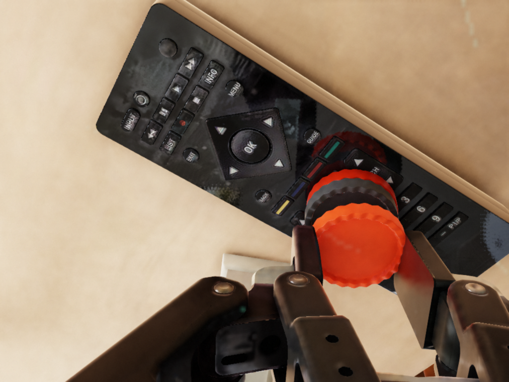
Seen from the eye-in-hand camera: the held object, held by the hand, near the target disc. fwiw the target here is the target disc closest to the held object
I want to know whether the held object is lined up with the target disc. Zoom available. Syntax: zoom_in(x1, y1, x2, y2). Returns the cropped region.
zoom_in(270, 130, 450, 310)
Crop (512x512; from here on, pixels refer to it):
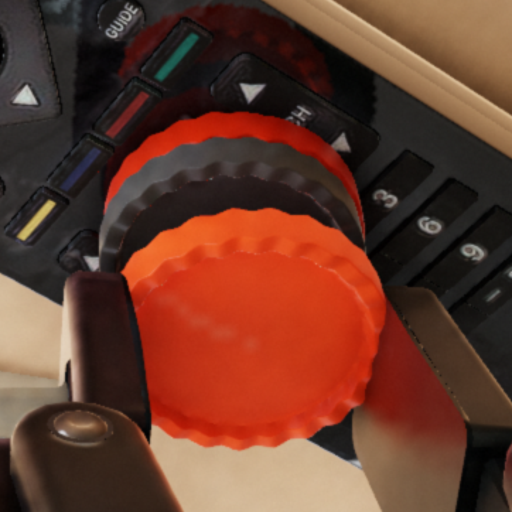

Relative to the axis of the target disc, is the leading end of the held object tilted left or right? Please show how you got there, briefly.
Leading end at x=241, y=315
10 mm back along its center line: x=252, y=373
If it were straight, that would be at x=248, y=373
The difference has a component of 4.0 px right
At about 8.94 px/mm, that's 4.0 / 8.94 = 0.4 mm
Its tail end leans asin(0.4 / 10) = 2° that way, so its leading end points left
Answer: left

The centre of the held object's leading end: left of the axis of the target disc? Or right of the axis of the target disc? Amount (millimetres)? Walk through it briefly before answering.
Leading end at x=241, y=315, target disc at x=230, y=271
Gap along the axis ≈ 8.7 mm
Pushed straight on, it lands at x=236, y=270
Its miss has a component of 6.0 px right
Scale that way ≈ 8.14 px/mm
Offset = 6.0 / 8.14 = 0.7 mm
Answer: 0.7 mm right
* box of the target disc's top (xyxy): [98, 164, 366, 367]
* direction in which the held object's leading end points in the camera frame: [0.05, -0.58, 0.82]
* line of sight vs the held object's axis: 42°
